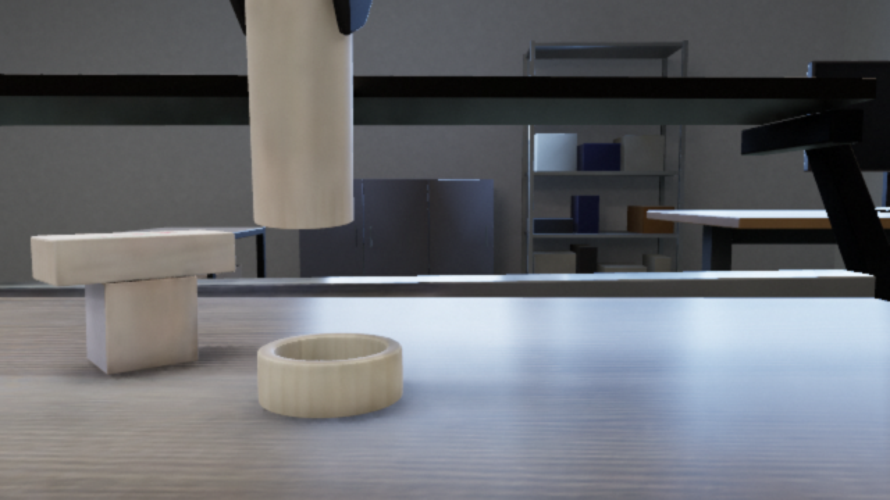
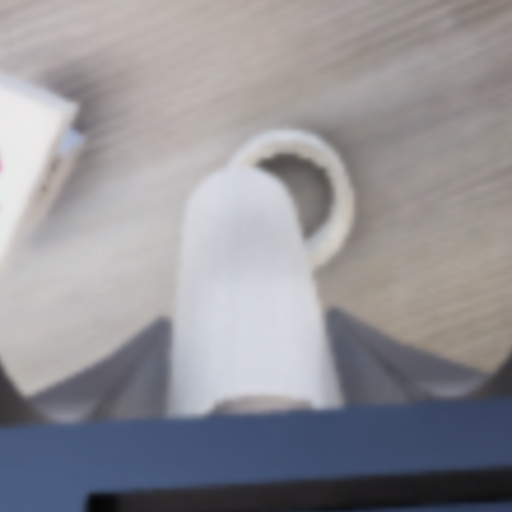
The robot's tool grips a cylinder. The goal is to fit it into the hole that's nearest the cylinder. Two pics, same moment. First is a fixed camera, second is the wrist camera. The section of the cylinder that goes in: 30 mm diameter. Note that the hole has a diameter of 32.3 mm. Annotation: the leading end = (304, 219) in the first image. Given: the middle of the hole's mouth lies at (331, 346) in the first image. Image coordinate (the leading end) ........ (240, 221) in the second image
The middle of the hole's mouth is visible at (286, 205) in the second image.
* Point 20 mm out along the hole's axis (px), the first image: (330, 279)
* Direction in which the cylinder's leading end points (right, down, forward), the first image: [-0.02, 0.97, 0.22]
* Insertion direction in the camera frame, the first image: [0.00, 1.00, 0.08]
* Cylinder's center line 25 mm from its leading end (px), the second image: (243, 268)
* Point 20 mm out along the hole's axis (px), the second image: (287, 225)
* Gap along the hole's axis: 37.2 mm
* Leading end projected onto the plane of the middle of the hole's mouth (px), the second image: (245, 185)
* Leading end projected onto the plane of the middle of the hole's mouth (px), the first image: (306, 338)
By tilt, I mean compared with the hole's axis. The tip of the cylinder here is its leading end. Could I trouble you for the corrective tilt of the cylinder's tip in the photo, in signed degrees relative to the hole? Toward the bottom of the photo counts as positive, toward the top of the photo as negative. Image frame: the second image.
+7°
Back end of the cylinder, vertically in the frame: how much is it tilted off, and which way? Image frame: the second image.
7°, down
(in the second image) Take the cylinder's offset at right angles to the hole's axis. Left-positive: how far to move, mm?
-12.7 mm
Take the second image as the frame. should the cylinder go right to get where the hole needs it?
yes
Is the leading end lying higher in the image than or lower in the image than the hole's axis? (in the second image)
Higher
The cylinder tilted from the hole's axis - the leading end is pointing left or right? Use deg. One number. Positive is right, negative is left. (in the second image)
-4
